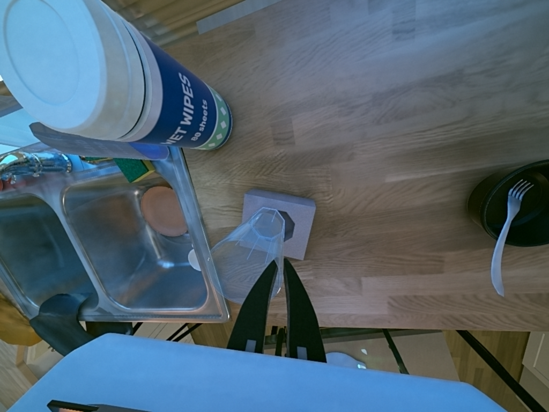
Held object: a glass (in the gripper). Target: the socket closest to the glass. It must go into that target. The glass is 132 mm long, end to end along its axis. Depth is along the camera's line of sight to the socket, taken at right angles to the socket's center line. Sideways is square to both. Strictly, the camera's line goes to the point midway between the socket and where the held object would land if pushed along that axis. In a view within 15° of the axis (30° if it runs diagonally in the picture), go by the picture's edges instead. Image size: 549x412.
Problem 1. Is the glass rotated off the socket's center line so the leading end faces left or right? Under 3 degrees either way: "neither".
neither
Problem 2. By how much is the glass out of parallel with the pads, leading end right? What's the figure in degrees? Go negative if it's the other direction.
4
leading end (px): (267, 223)
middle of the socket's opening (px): (276, 227)
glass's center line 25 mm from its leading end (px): (264, 229)
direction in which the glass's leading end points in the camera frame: [0.15, -0.29, 0.95]
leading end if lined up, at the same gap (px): (275, 227)
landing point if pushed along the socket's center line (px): (268, 222)
